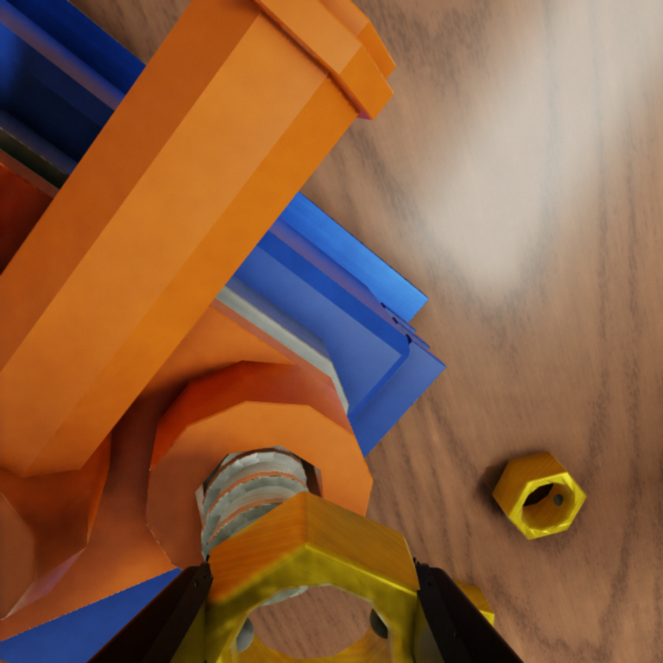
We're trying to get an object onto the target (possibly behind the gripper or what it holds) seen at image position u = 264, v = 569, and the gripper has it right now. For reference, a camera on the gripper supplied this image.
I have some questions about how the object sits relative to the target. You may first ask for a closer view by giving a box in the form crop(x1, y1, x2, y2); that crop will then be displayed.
crop(110, 343, 430, 663)
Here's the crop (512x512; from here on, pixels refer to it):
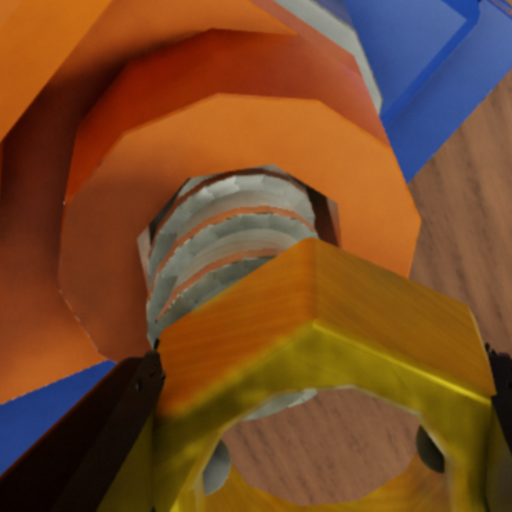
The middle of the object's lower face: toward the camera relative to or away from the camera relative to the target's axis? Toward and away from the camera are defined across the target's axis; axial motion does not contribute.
Away
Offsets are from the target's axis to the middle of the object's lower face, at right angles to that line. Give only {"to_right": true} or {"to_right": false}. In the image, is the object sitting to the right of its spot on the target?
{"to_right": true}
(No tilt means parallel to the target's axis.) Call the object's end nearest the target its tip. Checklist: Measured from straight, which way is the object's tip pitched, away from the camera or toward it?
The tip is pitched 12° away from the camera.
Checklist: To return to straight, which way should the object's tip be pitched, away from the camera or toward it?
The tip should be pitched 12° toward the camera.
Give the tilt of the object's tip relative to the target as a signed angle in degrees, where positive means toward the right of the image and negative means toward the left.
+6°
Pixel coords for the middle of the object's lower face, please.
[321, 399]
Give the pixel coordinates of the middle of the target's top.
[246, 363]
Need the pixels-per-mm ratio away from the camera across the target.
7.7
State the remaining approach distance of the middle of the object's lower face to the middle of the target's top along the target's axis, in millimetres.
6 mm
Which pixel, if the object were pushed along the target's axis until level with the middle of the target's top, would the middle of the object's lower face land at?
[313, 355]
